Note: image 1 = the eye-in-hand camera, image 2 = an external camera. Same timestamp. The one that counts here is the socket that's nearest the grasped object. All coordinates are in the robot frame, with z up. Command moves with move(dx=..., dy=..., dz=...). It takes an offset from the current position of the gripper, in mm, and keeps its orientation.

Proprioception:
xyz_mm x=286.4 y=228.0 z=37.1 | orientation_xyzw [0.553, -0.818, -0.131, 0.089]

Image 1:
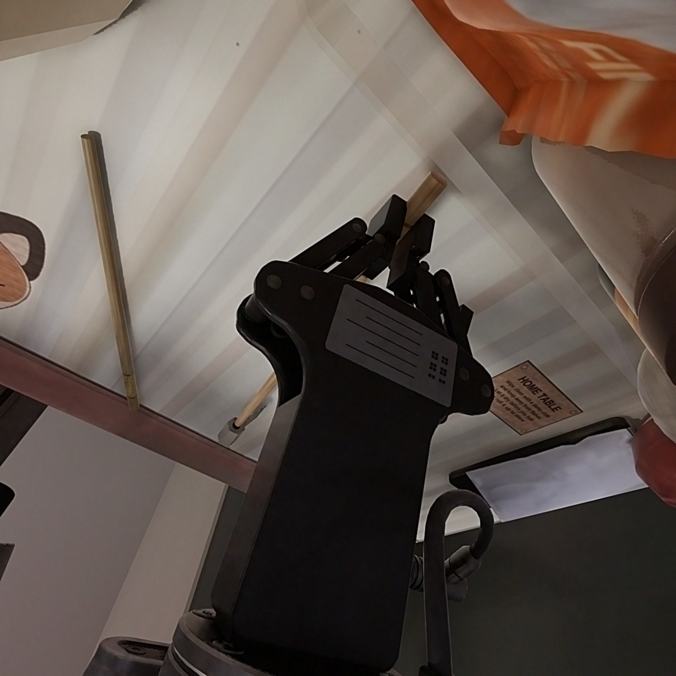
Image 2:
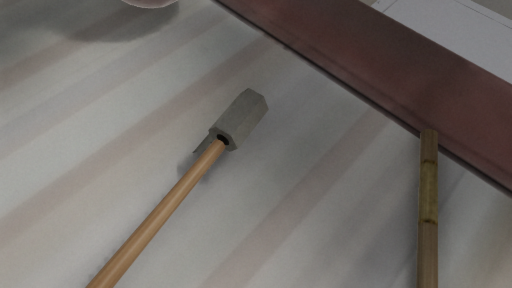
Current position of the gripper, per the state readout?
x=286.4 y=228.0 z=37.1
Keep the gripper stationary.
move(dx=0.0, dy=0.0, dz=0.0)
